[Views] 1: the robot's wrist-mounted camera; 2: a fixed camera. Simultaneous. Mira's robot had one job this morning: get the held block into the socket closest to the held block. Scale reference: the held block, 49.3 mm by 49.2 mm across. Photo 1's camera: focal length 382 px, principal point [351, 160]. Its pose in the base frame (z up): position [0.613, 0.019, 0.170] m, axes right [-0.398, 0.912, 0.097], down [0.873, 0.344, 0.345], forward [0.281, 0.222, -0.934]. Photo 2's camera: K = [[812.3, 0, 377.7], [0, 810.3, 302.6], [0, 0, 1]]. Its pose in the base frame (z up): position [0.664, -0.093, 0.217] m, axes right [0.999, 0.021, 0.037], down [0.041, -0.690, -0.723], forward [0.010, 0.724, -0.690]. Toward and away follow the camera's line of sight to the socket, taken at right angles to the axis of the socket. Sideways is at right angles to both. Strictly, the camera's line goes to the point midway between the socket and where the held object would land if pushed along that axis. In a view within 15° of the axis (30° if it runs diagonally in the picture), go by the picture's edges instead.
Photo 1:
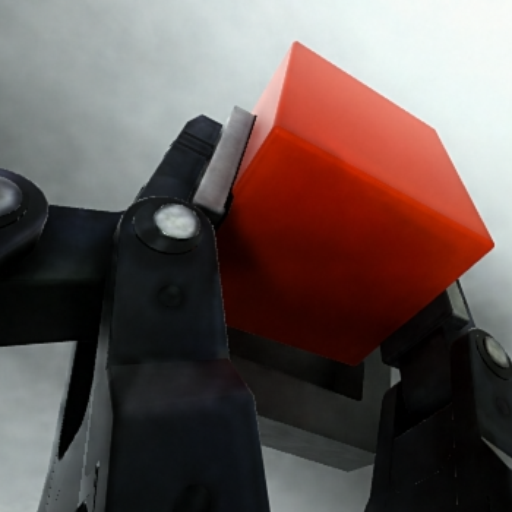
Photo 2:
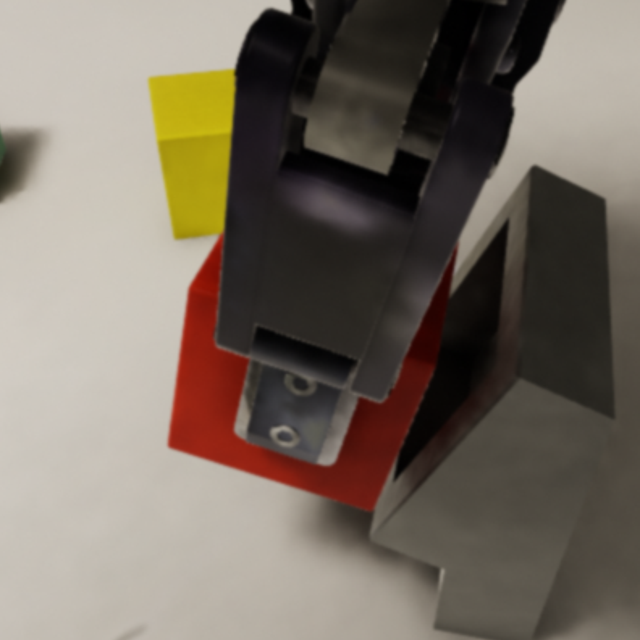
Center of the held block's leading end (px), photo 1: [277, 259]
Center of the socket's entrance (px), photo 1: [299, 284]
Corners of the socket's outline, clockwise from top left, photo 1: [249, 189], [373, 251], [361, 402], [181, 335]
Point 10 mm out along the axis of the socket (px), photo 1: [315, 268]
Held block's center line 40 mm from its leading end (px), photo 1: [359, 157]
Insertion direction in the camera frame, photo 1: [-0.53, 0.63, 0.57]
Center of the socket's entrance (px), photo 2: [451, 349]
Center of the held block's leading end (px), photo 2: [418, 368]
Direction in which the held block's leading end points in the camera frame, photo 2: [0.95, 0.31, 0.02]
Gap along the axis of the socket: 7.4 mm
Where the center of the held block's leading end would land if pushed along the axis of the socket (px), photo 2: [447, 380]
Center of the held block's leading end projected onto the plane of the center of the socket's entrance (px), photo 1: [267, 271]
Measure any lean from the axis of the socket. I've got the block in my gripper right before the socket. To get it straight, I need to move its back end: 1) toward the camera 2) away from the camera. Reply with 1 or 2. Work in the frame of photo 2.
1
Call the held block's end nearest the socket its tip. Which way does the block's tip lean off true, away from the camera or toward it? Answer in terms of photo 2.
Toward
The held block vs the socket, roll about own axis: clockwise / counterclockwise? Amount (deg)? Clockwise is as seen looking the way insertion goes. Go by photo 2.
Counterclockwise, 5 degrees
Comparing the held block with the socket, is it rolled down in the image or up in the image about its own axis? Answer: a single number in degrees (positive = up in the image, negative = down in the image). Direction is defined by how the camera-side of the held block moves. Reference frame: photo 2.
5
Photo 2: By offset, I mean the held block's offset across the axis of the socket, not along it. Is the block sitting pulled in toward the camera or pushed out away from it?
Pulled in toward the camera, 7.8 mm.
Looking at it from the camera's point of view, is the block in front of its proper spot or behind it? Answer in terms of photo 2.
front
